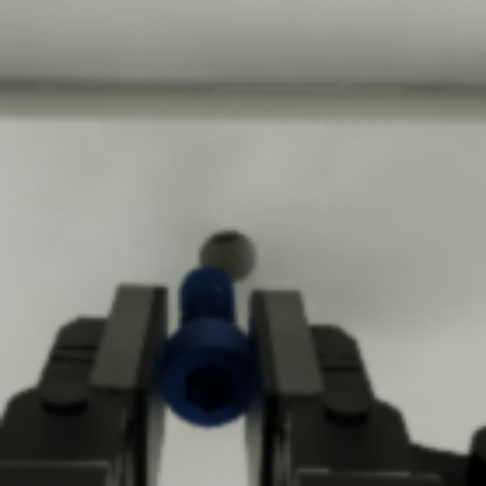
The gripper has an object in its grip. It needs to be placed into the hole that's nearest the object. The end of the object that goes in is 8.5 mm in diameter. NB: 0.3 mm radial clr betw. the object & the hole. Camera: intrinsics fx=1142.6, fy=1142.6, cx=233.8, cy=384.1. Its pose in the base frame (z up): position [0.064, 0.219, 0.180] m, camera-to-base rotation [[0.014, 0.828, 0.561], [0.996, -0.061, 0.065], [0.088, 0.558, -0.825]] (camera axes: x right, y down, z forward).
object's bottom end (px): (206, 289)
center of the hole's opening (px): (228, 258)
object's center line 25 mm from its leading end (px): (209, 373)
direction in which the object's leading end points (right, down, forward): [-0.03, -0.52, 0.85]
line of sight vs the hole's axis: 28°
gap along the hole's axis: 0.69 cm
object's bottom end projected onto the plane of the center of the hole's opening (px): (203, 267)

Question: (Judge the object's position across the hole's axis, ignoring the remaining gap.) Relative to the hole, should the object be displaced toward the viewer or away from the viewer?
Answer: Toward the viewer

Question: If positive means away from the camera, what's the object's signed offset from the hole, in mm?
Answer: +1.0 mm

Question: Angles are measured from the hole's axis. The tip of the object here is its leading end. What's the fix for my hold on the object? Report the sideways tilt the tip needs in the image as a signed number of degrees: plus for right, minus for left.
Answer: -3°

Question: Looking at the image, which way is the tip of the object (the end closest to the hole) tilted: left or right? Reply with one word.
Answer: right

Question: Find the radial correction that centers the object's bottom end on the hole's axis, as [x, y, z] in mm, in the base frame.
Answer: [-1.5, 3.9, 0.0]

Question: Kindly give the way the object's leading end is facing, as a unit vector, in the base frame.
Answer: [0.04, 0.05, -1.00]

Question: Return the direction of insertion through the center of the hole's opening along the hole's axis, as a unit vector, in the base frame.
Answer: [0.00, 0.00, -1.00]

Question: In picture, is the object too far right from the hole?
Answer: No

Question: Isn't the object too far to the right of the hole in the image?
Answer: No

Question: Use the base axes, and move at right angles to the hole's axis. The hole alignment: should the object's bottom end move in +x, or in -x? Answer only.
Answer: -x
